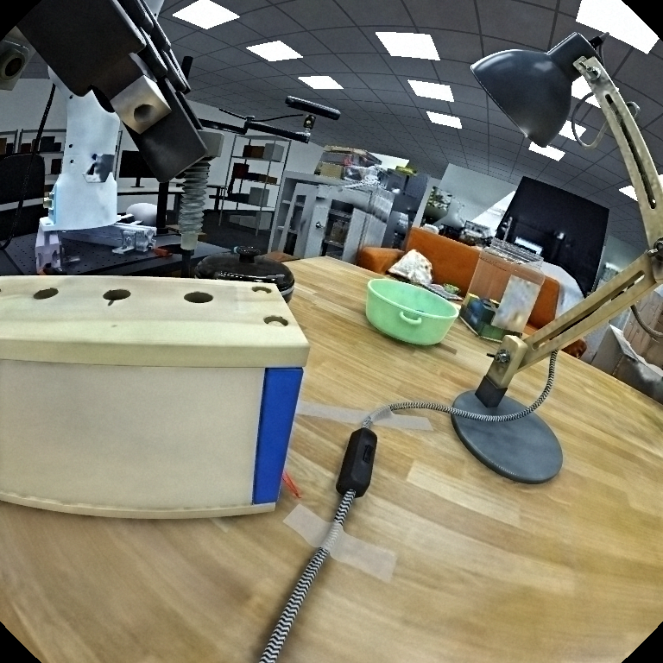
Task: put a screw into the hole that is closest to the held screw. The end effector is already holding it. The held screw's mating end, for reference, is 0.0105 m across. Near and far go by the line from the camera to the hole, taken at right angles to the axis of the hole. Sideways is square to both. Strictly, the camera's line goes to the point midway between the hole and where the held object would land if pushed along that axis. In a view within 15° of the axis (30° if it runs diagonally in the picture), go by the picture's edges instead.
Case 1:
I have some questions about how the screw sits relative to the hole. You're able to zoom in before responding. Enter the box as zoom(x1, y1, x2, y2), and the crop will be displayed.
zoom(110, 140, 290, 320)
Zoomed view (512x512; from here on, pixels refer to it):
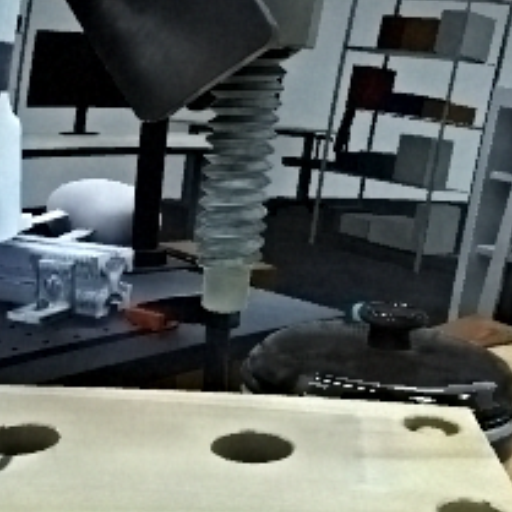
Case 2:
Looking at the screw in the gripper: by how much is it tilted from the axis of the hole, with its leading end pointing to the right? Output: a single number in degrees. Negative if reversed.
+1
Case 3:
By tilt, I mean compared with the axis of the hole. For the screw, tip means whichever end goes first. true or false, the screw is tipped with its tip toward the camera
false
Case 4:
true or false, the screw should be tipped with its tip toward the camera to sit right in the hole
true
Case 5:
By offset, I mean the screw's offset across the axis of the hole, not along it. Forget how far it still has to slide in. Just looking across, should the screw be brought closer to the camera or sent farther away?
closer
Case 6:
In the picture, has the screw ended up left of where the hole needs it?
Yes
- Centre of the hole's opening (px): (252,445)
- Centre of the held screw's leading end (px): (224,307)
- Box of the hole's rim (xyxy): [210, 430, 293, 462]
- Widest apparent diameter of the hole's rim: 83 px
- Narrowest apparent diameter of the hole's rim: 32 px
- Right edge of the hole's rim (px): (293,447)
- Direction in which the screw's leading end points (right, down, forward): [-0.22, 0.85, 0.47]
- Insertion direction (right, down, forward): [-0.22, 0.88, 0.42]
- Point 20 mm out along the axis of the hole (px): (260,327)
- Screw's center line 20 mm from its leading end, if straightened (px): (238,181)
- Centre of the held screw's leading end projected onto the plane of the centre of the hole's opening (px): (216,437)
